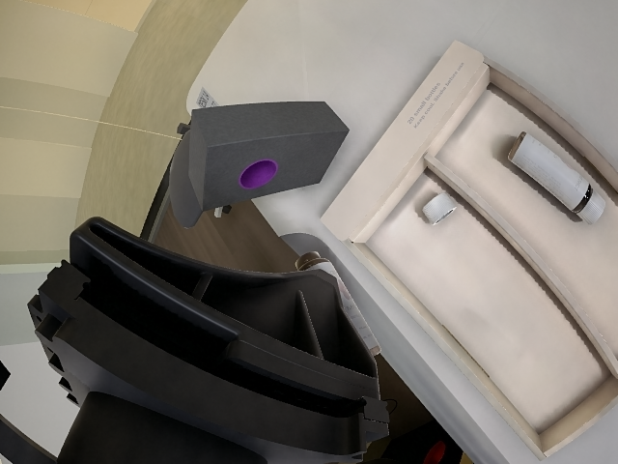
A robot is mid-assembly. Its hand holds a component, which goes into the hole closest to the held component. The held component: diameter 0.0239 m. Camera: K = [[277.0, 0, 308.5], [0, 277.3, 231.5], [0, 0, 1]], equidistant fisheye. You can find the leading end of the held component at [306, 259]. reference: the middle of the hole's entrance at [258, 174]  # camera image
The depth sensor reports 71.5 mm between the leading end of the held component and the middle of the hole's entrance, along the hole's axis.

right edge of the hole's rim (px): [275, 165]
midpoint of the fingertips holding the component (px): [313, 288]
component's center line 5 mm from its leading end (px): [310, 266]
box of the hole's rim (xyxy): [240, 160, 276, 187]
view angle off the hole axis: 56 degrees
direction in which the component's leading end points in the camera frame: [-0.43, -0.74, 0.51]
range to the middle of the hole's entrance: 20.1 cm
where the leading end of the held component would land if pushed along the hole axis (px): [258, 174]

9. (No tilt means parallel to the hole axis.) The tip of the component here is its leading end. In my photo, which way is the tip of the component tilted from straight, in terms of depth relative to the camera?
Away from the camera
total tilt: 12 degrees
